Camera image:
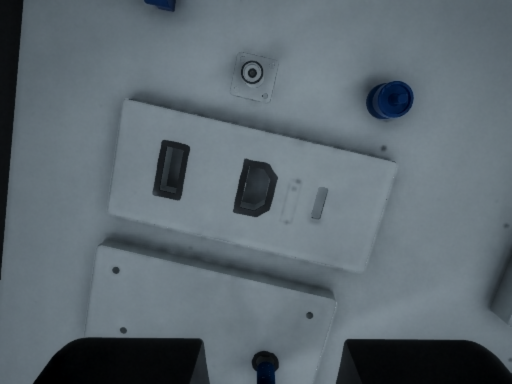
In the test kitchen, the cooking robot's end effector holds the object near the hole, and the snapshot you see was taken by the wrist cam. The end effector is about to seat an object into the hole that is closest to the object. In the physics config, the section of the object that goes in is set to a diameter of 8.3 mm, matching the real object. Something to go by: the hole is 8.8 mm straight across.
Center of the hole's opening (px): [265, 363]
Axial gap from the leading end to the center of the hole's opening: 1.2 mm
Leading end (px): [265, 368]
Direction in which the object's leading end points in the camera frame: [0.02, -0.18, 0.98]
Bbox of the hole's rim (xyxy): [255, 354, 274, 371]
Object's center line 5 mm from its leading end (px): [265, 375]
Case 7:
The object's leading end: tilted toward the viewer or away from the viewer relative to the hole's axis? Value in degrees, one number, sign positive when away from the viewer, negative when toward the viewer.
1
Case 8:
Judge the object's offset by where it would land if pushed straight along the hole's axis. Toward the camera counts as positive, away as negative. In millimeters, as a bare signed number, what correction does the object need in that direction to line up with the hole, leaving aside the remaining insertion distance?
2.0
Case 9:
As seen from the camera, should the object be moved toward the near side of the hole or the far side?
near
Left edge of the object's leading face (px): [256, 368]
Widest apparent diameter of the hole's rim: 19 px
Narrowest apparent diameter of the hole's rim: 16 px
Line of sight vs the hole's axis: 38°
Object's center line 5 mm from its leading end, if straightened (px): [265, 376]
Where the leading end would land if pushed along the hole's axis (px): [265, 366]
